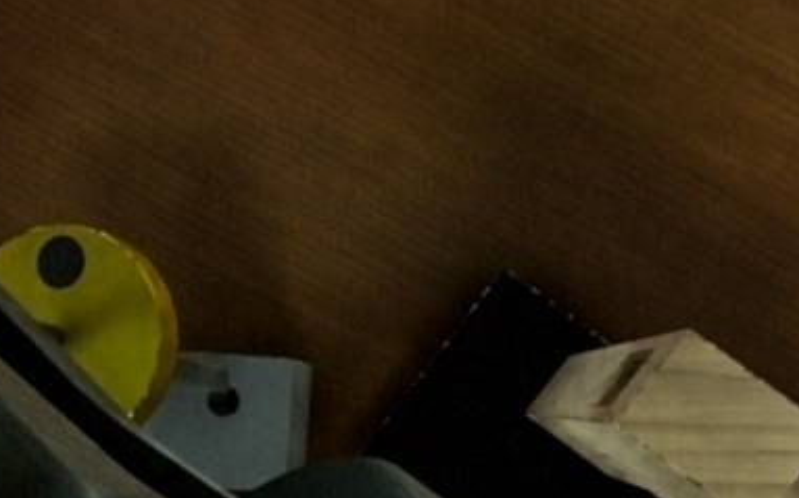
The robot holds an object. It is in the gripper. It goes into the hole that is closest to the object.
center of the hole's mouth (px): (223, 400)
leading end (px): (224, 380)
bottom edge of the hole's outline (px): (223, 417)
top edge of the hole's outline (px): (223, 384)
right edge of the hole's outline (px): (239, 400)
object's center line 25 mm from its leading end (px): (169, 367)
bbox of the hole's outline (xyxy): [206, 384, 239, 417]
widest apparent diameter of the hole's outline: 33 px
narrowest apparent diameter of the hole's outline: 32 px
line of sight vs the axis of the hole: 7°
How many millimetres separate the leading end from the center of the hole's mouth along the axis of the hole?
Can't tell exactly when looking along the axis: roughly 0 to 12 mm. A look from the side would help.
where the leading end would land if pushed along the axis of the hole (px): (226, 380)
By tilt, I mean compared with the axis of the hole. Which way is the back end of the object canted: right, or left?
It's canted left.
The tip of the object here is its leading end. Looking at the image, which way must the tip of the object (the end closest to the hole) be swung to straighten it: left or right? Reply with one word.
left
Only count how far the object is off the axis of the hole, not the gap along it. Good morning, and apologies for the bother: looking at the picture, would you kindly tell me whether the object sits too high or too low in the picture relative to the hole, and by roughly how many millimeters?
Too high, by 3.5 mm
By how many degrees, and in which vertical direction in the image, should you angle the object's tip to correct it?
4° up
